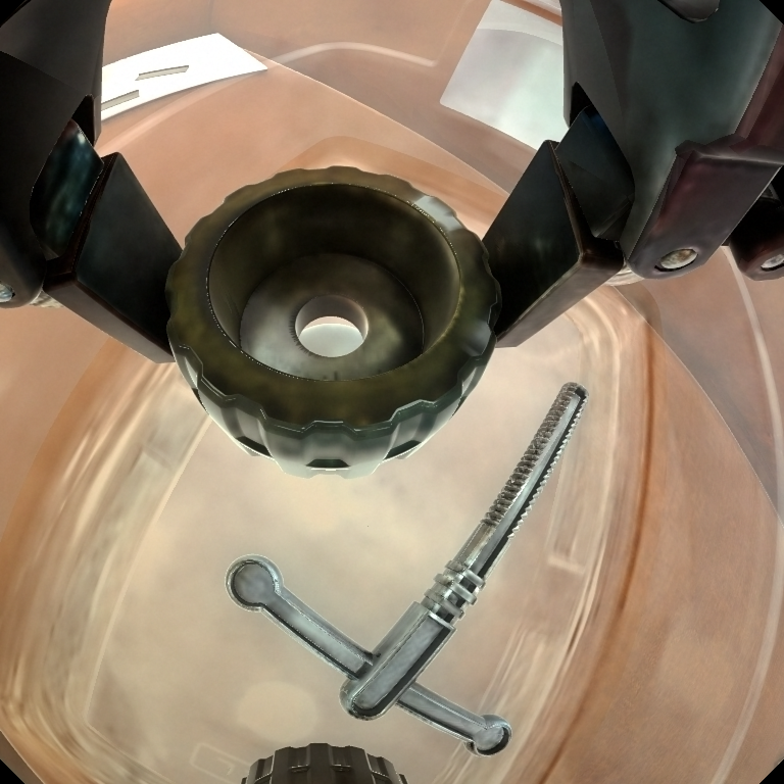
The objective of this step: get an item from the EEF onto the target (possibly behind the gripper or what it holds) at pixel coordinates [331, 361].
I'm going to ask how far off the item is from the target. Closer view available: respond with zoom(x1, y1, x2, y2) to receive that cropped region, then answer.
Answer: zoom(170, 160, 570, 560)
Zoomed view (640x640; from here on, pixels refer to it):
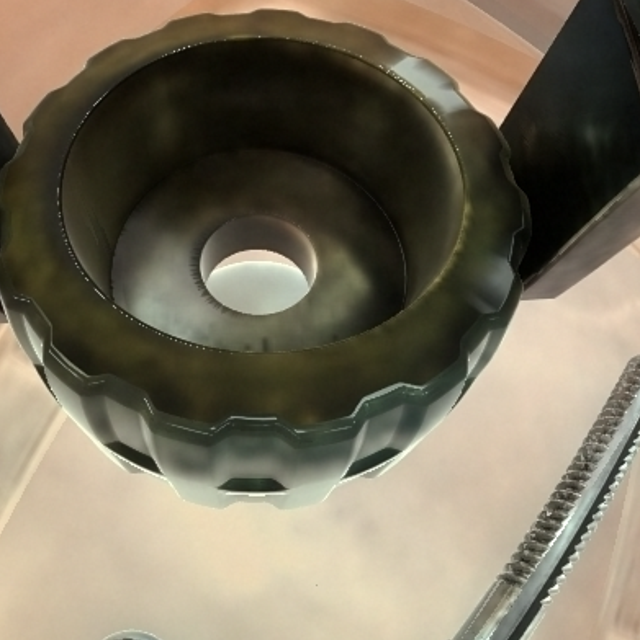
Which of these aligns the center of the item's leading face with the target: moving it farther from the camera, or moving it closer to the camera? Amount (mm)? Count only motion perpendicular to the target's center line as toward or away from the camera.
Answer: Closer, 1.8 mm
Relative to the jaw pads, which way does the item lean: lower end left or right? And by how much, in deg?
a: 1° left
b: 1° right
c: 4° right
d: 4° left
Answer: d
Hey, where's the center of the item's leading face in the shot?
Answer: (257,297)
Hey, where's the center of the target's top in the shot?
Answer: (258,321)
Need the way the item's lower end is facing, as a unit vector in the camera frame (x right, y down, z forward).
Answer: [-0.17, 0.36, 0.92]
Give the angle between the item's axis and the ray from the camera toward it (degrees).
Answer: 28°
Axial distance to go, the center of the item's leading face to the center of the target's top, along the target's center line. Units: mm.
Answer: 4.3 mm
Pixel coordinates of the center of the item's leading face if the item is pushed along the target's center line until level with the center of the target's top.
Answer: (256,311)
